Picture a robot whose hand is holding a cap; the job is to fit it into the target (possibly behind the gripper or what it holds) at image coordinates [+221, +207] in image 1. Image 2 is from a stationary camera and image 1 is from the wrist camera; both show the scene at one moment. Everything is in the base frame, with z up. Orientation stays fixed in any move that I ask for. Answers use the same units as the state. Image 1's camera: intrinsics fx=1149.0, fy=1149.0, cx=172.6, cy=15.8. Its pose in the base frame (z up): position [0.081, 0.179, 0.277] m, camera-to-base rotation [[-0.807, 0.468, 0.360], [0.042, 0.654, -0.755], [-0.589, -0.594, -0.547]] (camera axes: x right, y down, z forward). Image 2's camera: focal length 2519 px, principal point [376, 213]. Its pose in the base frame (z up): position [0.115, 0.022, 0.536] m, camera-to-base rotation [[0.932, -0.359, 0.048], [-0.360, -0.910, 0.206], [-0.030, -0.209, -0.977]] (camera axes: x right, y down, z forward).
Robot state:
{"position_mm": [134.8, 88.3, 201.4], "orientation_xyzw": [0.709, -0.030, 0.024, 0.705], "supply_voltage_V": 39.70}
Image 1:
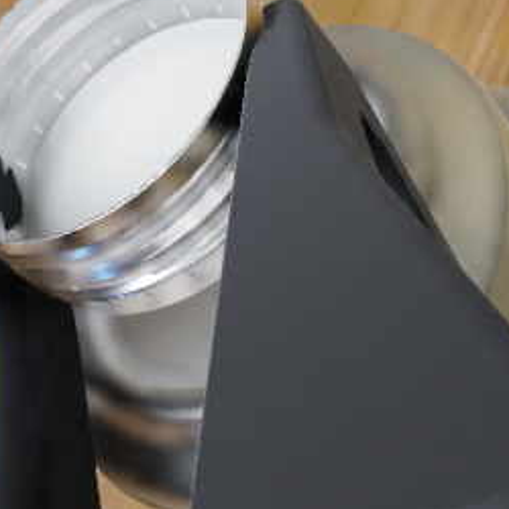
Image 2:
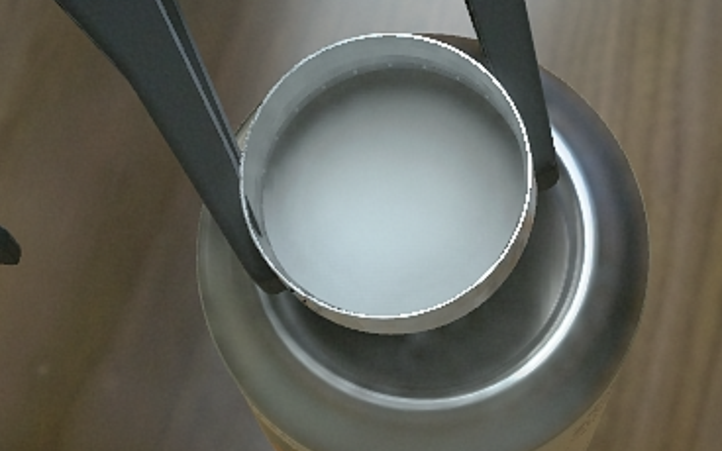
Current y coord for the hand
88.3 mm
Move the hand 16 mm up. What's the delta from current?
[0.0, 0.0, 16.0]
